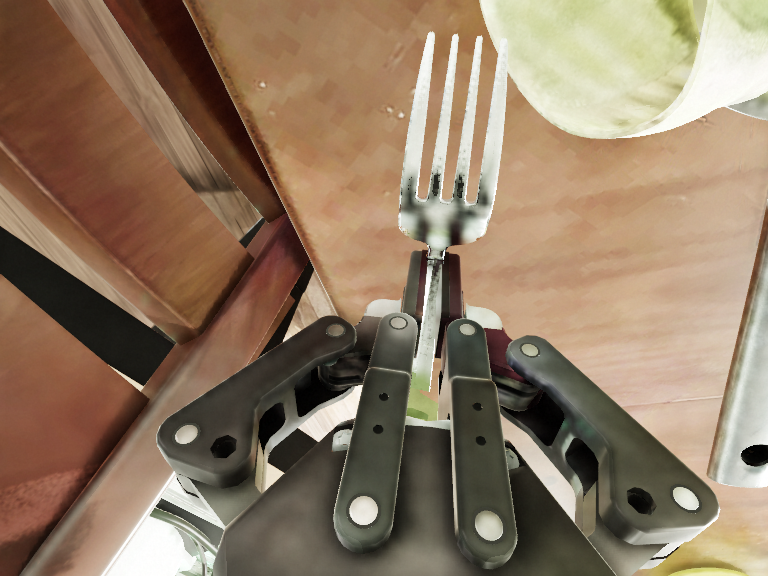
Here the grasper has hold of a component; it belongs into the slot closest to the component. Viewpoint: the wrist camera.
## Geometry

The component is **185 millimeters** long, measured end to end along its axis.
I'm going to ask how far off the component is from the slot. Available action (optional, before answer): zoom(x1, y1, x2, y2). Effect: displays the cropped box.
zoom(300, 270, 500, 470)
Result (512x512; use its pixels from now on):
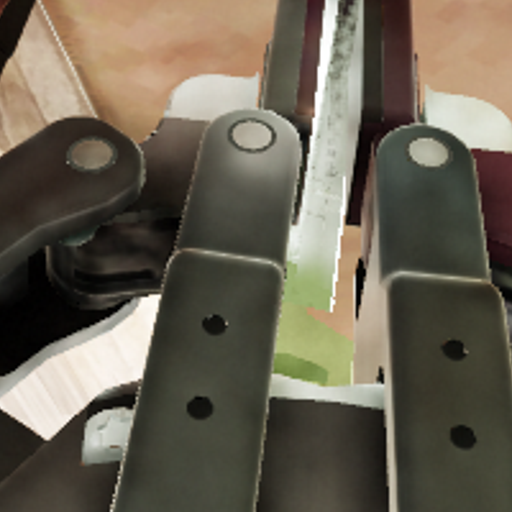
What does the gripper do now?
Tilt the component's tail end 15° away from the camera, pivoting on its leading end. Then guide it straight in.
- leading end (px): (291, 302)
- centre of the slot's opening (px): (282, 364)
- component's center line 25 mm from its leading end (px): (299, 251)
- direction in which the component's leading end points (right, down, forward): [-0.01, 0.60, 0.80]
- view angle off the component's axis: 25°
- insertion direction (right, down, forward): [-0.04, 0.79, 0.62]
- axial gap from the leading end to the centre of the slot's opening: 22.5 mm
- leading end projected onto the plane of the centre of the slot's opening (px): (283, 364)
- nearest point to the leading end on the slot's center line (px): (290, 302)
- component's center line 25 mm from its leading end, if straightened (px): (301, 224)
